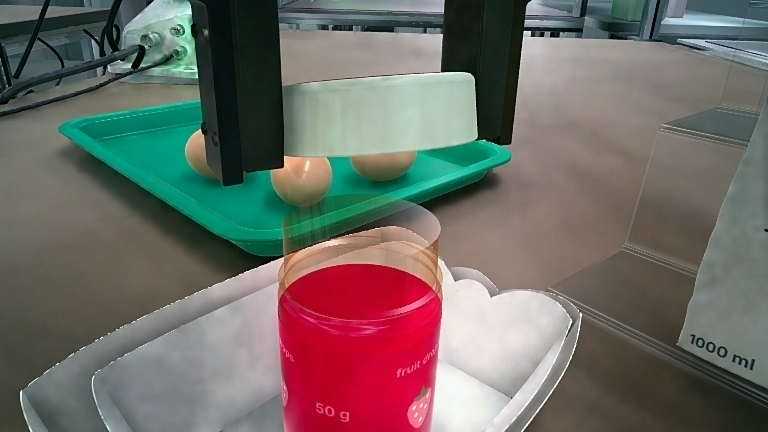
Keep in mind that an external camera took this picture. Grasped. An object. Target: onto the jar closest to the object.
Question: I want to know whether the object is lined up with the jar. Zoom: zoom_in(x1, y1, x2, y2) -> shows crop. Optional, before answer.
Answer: zoom_in(220, 70, 540, 390)
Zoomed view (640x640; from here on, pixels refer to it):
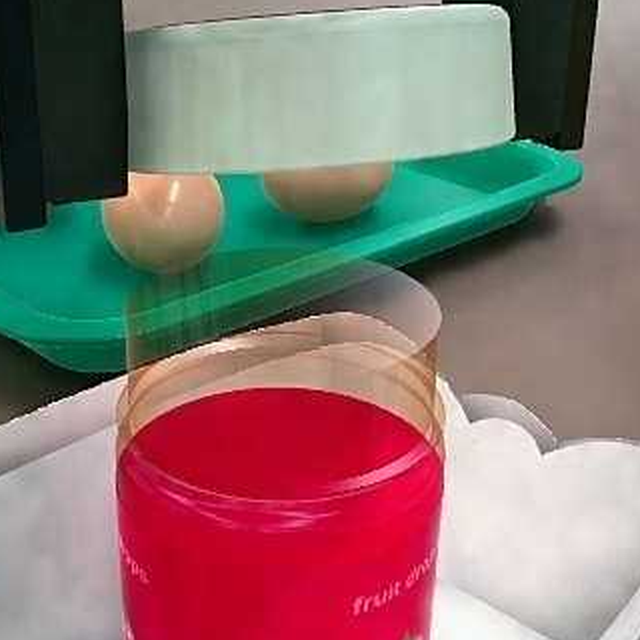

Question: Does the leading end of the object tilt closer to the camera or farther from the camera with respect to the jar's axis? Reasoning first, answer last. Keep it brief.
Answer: If it were straight, the object would be seen about 73° from end-on
It's seen about 85° from end-on
Its top leans 85 - 73 = 12° farther from the camera, so its leading end points closer to the camera
Final answer: closer

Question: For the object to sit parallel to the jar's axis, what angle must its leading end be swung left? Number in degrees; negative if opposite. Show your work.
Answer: Leading end at (316, 149)
10 mm back along its center line: (310, 77)
If it were straight, that would be at (317, 79)
The difference has a component of 7.0 px left
At about 7.27 px/mm, that's 7.0 / 7.27 = 1.0 mm
Its top leans asin(1.0 / 10) = 6° that way, so its leading end points right
Final answer: +6

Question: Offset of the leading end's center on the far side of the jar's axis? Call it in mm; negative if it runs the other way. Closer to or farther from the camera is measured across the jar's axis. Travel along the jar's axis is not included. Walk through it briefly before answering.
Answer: Leading end at (316, 149), jar at (283, 305)
Gap along the axis ≈ 24.6 mm
Pushed straight on, it lands at (312, 308)
Its miss has a component of 3.0 px closer to the camera
Scale that way ≈ 2.82 px/mm
Offset = 3.0 / 2.82 = 1.1 mm
Final answer: -1.1

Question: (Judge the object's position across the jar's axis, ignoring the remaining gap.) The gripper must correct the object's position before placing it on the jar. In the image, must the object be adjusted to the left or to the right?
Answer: To the left

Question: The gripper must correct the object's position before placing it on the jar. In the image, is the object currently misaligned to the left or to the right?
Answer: To the right
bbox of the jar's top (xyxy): [123, 246, 440, 382]
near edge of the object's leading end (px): (314, 170)
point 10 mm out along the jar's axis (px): (284, 243)
